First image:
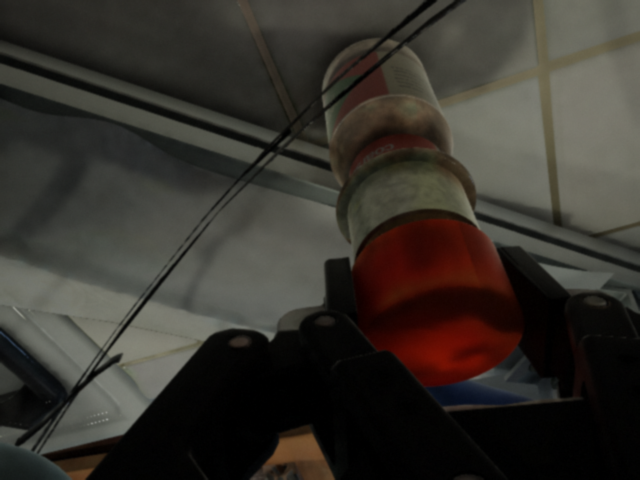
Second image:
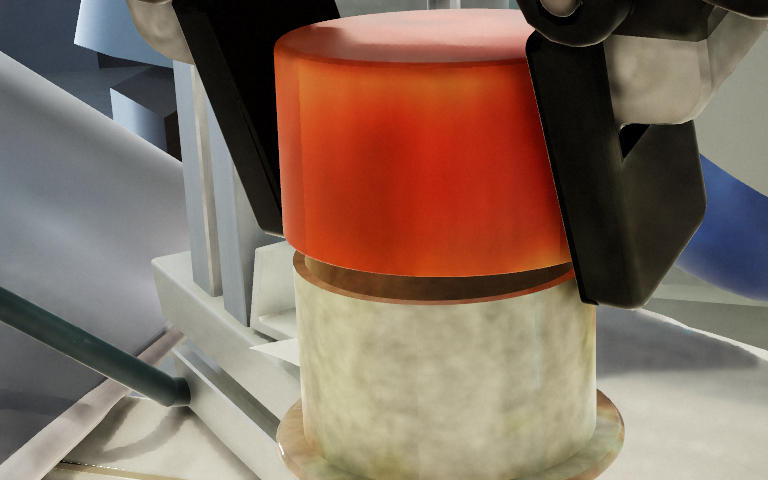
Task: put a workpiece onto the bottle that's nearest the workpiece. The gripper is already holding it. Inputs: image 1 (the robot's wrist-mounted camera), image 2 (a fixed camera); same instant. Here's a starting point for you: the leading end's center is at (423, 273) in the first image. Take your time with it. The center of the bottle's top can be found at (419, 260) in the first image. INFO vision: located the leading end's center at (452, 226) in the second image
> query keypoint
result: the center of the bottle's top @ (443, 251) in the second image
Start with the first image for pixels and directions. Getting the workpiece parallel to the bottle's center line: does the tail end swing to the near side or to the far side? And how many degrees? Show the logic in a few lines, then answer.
Leading end at (423, 273)
20 mm back along its center line: (438, 328)
If it were straight, that would be at (437, 327)
The difference has a component of 1.7 px to the far side
At about 2.39 px/mm, that's 1.7 / 2.39 = 0.7 mm
Its tail end leans asin(0.7 / 20) = 2° that way, so its leading end points to the near side
Answer: near side, 2°
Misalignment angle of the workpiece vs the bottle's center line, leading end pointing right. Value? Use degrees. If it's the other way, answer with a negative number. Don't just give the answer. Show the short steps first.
Leading end at (423, 273)
20 mm back along its center line: (438, 328)
If it were straight, that would be at (437, 327)
The difference has a component of 0.2 px right
At about 3.84 px/mm, that's 0.2 / 3.84 = 0.1 mm
Its tail end leans asin(0.1 / 20) = 0° that way
Answer: 0
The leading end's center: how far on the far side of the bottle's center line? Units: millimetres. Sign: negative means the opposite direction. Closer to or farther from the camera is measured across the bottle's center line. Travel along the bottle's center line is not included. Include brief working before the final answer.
The first image: leading end at (423, 273), bottle at (419, 260)
The second image: leading end at (452, 226), bottle at (443, 251)
Let g be the gap along the axis, d the offset away from the first image's camera, and s the offset to the right in the first image
s ≈ 0.0 mm
In the first image it looks 4.0 mm out along the axis: 0.71 g + 0.71 d = 4.0
In the second image it looks 3.1 mm out along the axis: 0.95 g + 0.3 d + 0.12 s = 3.1
Solving: g = 2.2 mm, d = 3.5 mm
Answer: 3.5
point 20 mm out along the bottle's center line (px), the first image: (433, 312)
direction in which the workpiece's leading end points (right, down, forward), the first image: [-0.06, -0.68, 0.73]
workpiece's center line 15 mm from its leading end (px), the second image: (449, 110)
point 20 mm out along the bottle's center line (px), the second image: (438, 95)
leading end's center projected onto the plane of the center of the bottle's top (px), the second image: (452, 242)
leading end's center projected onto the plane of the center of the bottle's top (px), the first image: (422, 268)
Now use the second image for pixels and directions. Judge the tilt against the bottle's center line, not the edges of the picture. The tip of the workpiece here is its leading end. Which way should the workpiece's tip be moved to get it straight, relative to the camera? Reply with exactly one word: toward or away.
away
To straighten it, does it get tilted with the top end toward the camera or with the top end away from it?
Top toward
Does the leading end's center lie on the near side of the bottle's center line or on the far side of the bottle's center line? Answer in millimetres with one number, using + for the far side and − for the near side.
3.3
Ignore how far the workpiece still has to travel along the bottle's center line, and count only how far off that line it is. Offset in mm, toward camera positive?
-3.3 mm
